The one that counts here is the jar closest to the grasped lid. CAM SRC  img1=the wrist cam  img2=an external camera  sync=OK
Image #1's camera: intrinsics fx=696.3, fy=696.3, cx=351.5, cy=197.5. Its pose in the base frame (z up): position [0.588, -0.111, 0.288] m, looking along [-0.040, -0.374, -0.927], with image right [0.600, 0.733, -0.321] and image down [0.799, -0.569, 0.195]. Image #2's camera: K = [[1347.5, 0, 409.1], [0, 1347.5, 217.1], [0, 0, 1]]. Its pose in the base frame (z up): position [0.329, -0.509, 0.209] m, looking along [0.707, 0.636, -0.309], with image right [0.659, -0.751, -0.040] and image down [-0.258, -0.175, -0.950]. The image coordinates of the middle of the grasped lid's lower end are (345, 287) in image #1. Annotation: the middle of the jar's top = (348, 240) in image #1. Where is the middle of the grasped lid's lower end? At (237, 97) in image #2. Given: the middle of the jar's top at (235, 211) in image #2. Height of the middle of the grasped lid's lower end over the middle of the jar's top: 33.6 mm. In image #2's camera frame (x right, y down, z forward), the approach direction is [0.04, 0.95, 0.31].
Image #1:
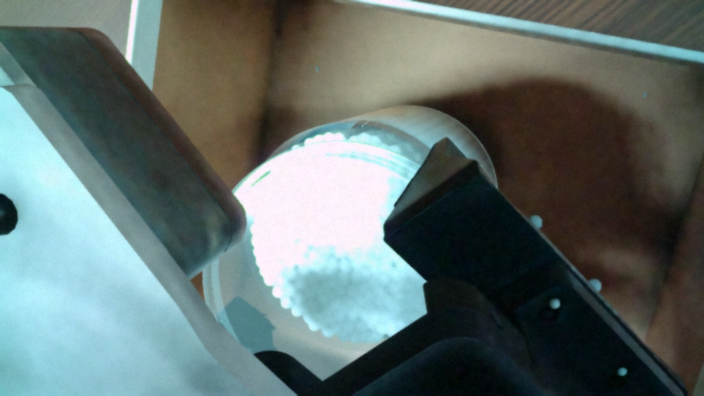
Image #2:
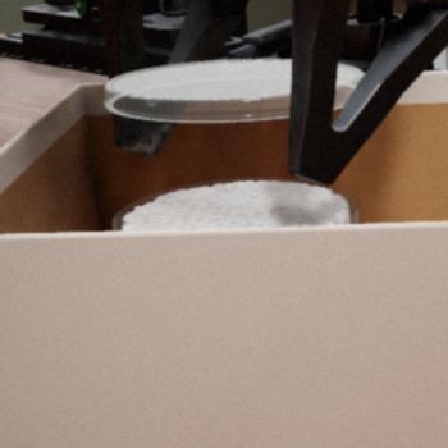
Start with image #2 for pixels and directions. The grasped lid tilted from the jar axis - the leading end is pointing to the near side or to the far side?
near side
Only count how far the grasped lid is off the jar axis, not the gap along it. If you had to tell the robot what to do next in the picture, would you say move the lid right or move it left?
I'd say move it left.
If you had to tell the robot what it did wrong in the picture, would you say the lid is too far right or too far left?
I'd say it's too far right.
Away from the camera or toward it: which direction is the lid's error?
Away from the camera.
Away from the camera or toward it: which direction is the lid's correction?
Toward the camera.
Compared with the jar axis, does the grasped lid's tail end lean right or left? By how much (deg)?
1° right
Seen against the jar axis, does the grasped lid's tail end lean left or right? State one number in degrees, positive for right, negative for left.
1
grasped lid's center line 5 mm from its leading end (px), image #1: (339, 293)
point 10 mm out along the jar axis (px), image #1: (338, 248)
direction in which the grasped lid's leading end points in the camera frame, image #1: [0.27, -0.22, 0.94]
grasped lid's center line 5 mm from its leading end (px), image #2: (236, 81)
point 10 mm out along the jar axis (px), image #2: (233, 181)
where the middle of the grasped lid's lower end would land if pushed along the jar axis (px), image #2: (245, 201)
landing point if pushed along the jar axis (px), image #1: (380, 254)
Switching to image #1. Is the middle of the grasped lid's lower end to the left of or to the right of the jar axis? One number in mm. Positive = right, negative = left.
10
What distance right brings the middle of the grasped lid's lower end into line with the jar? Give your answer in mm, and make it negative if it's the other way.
-10
